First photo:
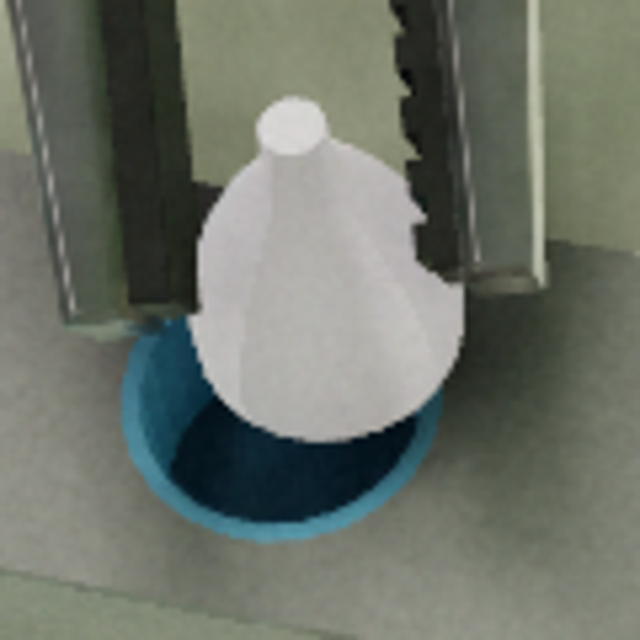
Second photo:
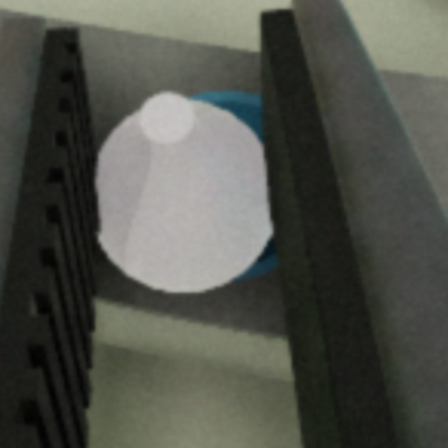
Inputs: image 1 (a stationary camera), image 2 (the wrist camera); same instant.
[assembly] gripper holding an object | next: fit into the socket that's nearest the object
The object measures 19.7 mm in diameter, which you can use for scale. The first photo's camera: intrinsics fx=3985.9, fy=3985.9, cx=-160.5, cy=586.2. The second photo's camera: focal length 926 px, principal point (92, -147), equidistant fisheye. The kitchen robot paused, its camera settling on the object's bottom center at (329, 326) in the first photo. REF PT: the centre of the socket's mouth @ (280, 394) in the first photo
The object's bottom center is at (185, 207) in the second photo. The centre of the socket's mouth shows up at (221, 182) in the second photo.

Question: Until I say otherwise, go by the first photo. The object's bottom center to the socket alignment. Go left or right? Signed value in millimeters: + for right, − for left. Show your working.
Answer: Bottom at (329, 326), socket at (280, 394)
Gap along the axis ≈ 2.8 mm
Pushed straight in, it lands at (333, 344)
Its miss has a component of 62.8 px right
Scale that way ≈ 13.64 px/mm
Offset = 62.8 / 13.64 = 4.6 mm
Final answer: -4.6

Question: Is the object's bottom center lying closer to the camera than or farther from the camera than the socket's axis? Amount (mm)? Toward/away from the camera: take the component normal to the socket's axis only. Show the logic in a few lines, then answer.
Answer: The first photo: bottom at (329, 326), socket at (280, 394)
The second photo: bottom at (185, 207), socket at (221, 182)
Let g be the gap along the axis, d the offset away from the first photo's camera, and s the offset to the right in the first photo
s ≈ 4.6 mm
In the first photo it looks 4.0 mm out along the axis: 0.46 g + 0.89 d - 0.02 s = 4.0
In the second photo it looks -2.4 mm out along the axis: 0.38 g - 0.91 d - 0.14 s = -2.4
Solving: g = 2.9 mm, d = 3.1 mm
Final answer: farther, 3.1 mm

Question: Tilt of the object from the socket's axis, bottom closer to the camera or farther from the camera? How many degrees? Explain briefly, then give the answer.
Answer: If it were straight, the object would be seen about 28° from end-on
It's seen about 32° from end-on
Its tail end leans 32 - 28 = 4° farther from the camera, so its bottom points closer to the camera
Final answer: closer, 4°
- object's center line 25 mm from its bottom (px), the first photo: (292, 136)
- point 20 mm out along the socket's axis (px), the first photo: (249, 266)
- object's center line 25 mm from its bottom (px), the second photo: (168, 121)
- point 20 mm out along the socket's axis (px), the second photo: (215, 102)
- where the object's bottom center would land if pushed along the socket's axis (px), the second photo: (187, 216)
